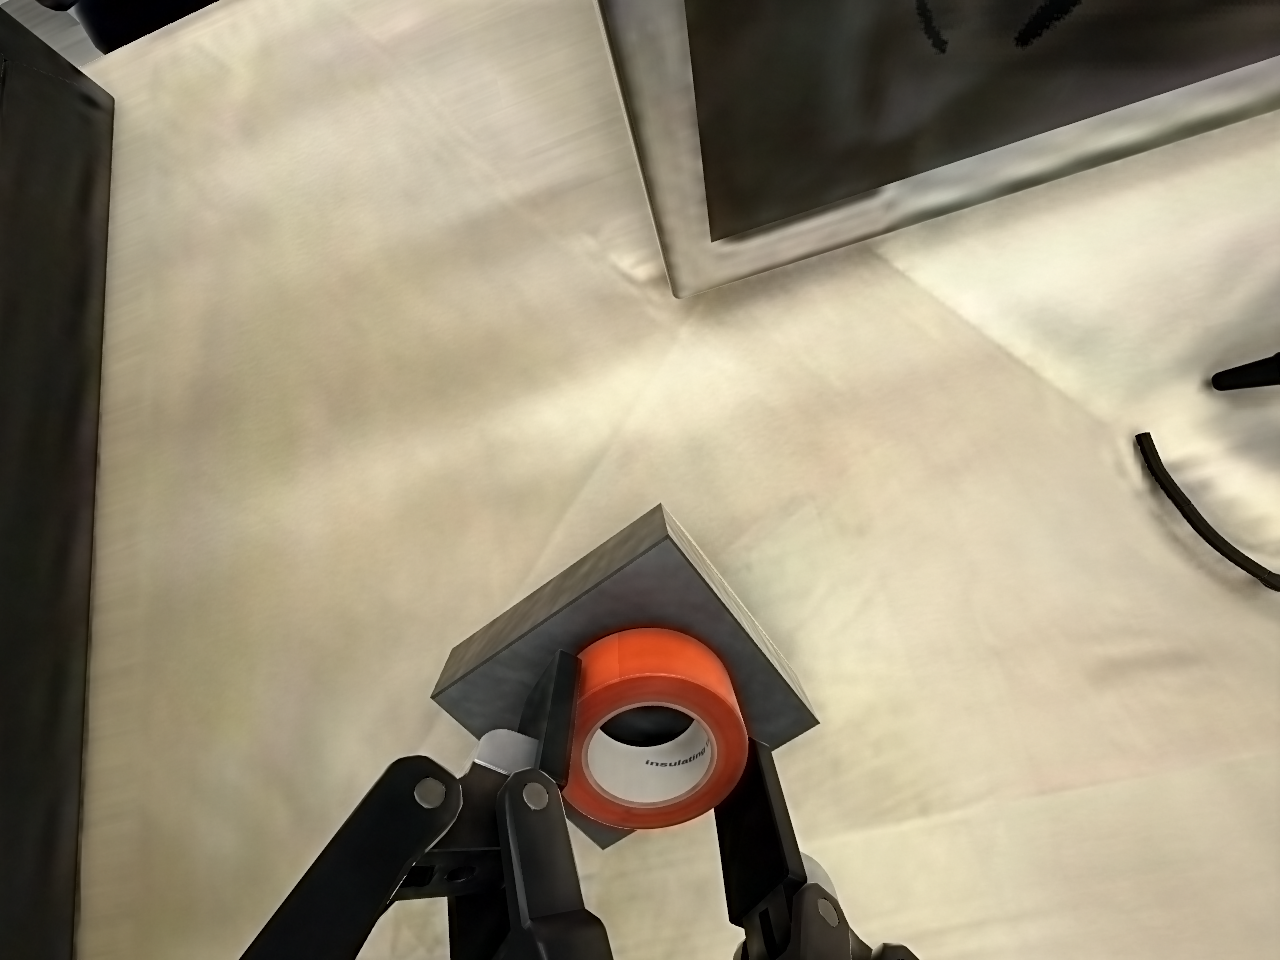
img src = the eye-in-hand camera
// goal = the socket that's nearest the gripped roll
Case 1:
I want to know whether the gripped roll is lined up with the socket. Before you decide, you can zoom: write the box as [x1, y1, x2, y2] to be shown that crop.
[450, 450, 810, 810]
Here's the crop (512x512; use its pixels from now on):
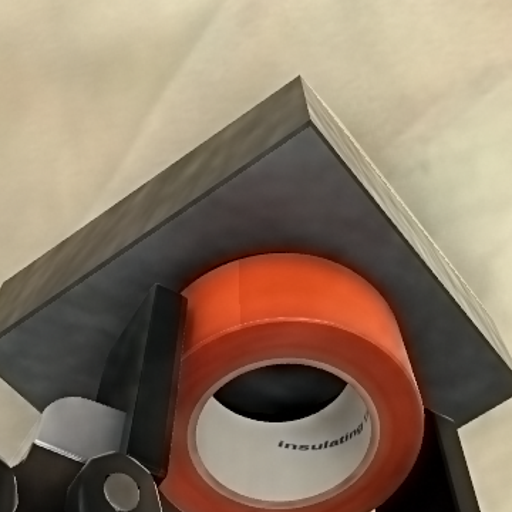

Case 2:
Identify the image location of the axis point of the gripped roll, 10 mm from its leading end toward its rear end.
(280, 397)

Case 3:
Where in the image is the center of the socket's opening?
(273, 359)

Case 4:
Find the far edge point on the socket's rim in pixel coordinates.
(281, 455)

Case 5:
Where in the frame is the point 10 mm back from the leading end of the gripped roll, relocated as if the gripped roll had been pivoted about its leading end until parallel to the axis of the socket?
(280, 397)

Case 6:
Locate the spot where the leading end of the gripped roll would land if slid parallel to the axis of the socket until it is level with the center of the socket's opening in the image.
(276, 346)

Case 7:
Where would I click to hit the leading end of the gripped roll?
(277, 360)

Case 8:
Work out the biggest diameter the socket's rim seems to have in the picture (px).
251

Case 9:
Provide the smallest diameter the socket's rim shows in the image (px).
202

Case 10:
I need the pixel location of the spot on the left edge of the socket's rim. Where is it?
(147, 371)

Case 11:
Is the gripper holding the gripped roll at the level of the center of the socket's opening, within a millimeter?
No

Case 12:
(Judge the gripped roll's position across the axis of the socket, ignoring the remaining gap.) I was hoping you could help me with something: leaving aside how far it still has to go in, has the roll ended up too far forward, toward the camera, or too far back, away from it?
forward

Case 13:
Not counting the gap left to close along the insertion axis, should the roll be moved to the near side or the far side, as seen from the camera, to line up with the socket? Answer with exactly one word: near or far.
far

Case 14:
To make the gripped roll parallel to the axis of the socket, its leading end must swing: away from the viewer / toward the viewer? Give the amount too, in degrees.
0°
